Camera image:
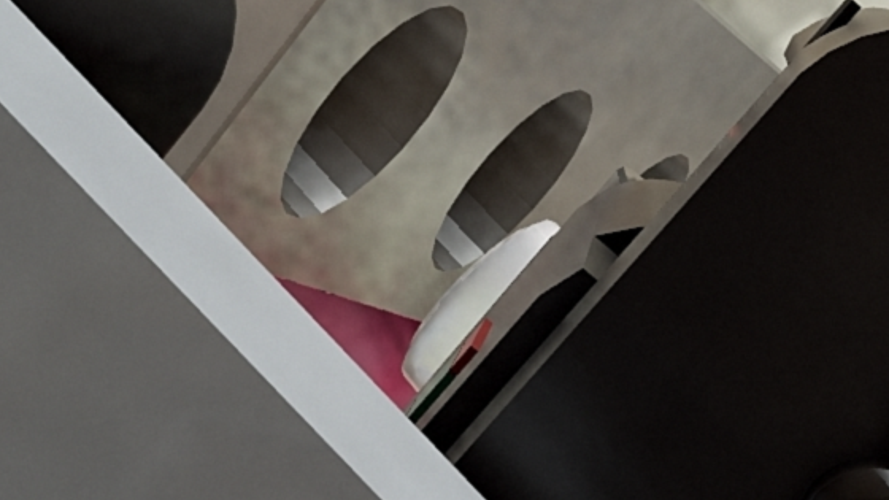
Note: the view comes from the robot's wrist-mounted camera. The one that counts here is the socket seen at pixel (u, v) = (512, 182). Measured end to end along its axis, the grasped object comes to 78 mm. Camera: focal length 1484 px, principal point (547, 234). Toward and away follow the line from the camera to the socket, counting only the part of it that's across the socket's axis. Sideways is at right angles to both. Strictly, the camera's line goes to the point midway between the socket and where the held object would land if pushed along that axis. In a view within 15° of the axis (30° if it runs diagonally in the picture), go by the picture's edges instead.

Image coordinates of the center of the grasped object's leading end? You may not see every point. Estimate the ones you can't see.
(471, 291)

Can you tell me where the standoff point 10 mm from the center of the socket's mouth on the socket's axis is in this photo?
(565, 235)

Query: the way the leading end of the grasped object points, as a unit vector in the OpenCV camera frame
[-0.63, -0.68, 0.37]

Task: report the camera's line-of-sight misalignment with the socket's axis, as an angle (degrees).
56

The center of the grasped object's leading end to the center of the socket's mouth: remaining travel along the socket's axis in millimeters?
3.3 mm

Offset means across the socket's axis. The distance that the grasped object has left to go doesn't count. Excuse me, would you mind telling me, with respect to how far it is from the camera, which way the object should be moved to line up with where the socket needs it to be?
Nearer the camera

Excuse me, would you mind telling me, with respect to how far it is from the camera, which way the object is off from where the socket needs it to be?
Too far from the camera

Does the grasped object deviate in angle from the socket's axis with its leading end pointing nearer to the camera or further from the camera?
Nearer

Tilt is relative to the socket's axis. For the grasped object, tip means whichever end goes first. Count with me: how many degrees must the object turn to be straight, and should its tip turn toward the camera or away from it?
10 degrees, away from the camera.

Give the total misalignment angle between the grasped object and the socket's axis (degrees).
10

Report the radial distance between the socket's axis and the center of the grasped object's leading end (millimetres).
13.2
